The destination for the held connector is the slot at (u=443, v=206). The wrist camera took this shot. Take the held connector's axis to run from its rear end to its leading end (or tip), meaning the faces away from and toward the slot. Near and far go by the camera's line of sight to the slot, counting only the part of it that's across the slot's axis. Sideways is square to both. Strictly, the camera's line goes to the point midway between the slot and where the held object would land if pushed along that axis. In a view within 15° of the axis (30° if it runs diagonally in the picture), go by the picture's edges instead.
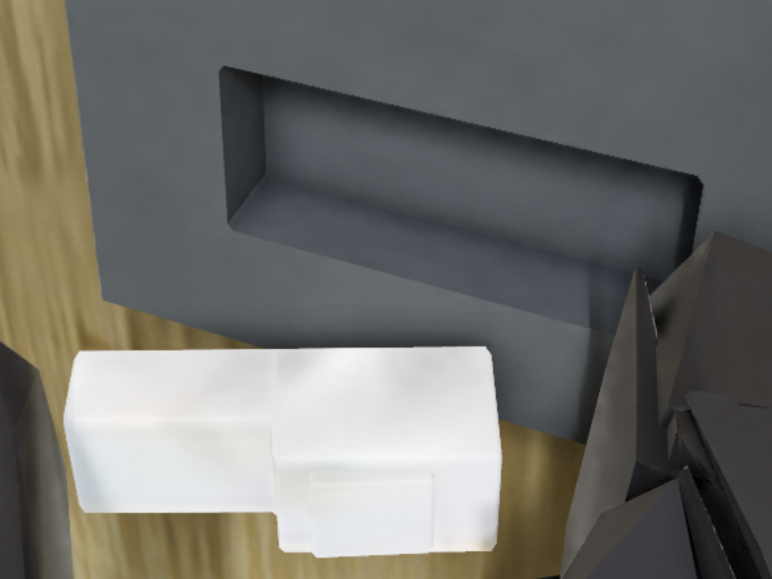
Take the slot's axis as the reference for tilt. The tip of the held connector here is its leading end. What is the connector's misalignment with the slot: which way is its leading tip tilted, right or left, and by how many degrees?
Left, 22 degrees
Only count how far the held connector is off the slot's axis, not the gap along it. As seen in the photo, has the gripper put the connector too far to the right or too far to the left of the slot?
It has put it too far to the left.
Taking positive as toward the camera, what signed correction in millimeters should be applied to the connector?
+13.8 mm
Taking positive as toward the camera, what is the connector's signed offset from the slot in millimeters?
-13.8 mm
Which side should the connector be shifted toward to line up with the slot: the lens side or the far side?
the lens side
